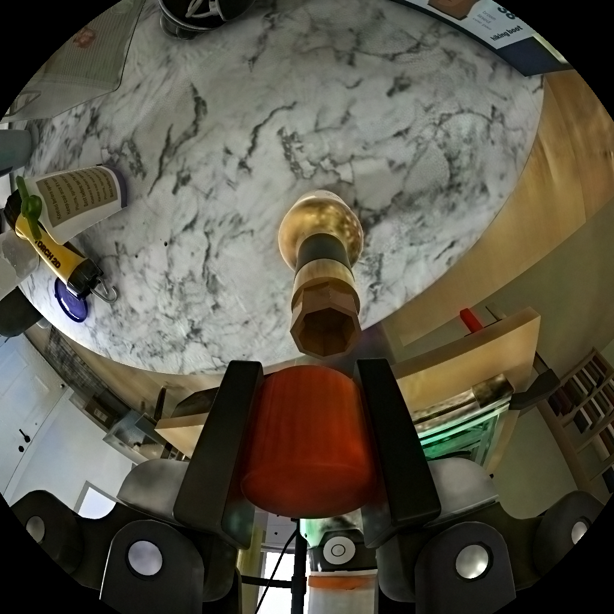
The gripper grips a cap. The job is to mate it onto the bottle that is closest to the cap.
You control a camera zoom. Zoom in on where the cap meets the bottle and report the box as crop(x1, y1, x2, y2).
crop(150, 280, 470, 600)
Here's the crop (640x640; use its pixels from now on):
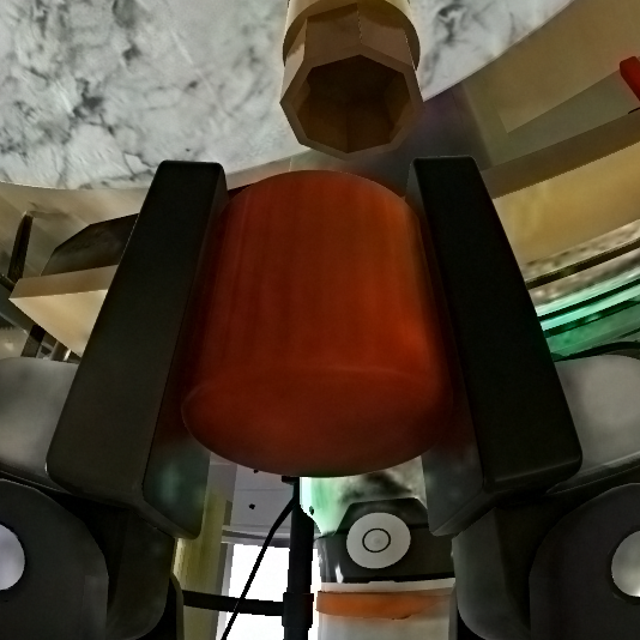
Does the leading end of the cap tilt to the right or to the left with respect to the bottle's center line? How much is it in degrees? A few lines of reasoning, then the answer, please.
Leading end at (320, 254)
20 mm back along its center line: (316, 417)
If it were straight, that would be at (314, 432)
The difference has a component of 3.3 px to the right
At about 12.24 px/mm, that's 3.3 / 12.24 = 0.3 mm
Its rear end leans asin(0.3 / 20) = 1° that way, so its leading end points to the left
=> 1° left
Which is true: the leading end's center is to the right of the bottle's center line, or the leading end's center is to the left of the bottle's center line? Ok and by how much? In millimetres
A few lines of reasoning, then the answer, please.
Leading end at (320, 254), bottle at (354, 108)
Gap along the axis ≈ 18.6 mm
Pushed straight on, it lands at (323, 142)
Its miss has a component of 31.2 px to the left
Scale that way ≈ 7.58 px/mm
Offset = 31.2 / 7.58 = 4.1 mm
=> 4.1 mm left
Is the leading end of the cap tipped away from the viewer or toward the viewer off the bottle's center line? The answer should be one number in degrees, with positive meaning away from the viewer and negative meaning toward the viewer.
+10
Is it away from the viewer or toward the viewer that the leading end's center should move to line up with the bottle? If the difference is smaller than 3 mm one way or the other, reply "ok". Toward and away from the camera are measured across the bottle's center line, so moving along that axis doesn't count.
Toward
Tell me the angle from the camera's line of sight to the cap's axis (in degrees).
44
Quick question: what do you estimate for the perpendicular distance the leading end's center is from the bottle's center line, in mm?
7.2
